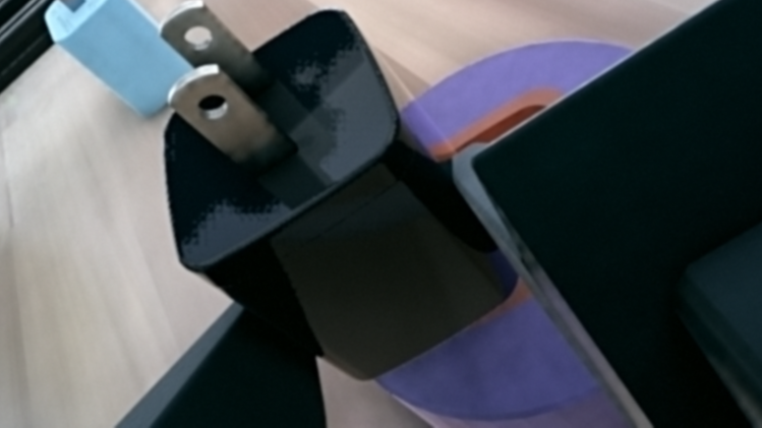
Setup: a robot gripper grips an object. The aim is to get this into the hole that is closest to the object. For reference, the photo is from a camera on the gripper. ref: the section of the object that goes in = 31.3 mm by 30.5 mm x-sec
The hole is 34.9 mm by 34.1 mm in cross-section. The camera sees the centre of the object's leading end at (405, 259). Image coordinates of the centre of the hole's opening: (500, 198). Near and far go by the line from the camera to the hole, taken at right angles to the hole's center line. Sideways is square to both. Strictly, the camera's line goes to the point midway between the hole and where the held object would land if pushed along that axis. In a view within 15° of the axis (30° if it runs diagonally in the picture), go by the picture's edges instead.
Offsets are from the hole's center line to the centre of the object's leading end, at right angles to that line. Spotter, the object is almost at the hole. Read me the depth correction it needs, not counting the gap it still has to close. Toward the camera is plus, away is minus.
-11.7 mm

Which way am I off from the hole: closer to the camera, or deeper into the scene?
Closer to the camera.

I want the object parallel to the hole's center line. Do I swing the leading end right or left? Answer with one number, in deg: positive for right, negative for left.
0

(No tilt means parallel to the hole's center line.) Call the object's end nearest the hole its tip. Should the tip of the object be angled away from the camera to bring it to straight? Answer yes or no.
no
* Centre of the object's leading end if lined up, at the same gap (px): (454, 142)
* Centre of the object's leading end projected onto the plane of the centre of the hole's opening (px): (459, 311)

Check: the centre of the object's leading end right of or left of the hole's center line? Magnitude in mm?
Left, 18.4 mm

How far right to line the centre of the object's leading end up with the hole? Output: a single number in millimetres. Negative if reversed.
18.4

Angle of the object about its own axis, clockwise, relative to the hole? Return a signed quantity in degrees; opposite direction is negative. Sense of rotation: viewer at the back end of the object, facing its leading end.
-1
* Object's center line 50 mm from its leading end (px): (205, 67)
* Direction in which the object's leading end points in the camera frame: [0.50, 0.59, 0.63]
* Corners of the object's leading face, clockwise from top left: (300, 235), (454, 139), (539, 289), (348, 401)
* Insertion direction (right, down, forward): [0.55, 0.63, 0.54]
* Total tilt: 6°
